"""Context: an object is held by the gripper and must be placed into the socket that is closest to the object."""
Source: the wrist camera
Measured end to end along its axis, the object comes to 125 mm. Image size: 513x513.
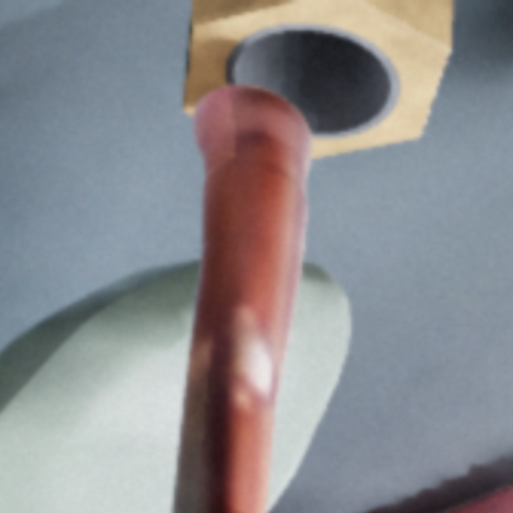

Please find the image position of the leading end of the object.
(252, 119)

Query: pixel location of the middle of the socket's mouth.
(311, 84)

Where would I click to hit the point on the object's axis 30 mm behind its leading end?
(238, 432)

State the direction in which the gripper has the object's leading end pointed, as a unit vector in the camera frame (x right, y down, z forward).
[0.05, -0.93, 0.37]

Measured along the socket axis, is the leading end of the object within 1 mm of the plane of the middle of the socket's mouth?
No

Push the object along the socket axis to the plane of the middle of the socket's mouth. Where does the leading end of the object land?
(255, 82)

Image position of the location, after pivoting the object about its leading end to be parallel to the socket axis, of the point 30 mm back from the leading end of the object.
(226, 446)

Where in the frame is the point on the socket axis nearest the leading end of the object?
(308, 121)

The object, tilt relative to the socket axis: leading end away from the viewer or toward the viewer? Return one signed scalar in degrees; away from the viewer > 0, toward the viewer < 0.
5

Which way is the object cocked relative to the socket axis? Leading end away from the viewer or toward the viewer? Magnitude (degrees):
Away, 5°

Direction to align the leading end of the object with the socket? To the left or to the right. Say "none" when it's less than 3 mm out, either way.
Right

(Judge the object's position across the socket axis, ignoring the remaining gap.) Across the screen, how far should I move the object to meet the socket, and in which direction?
4.8 mm to the right
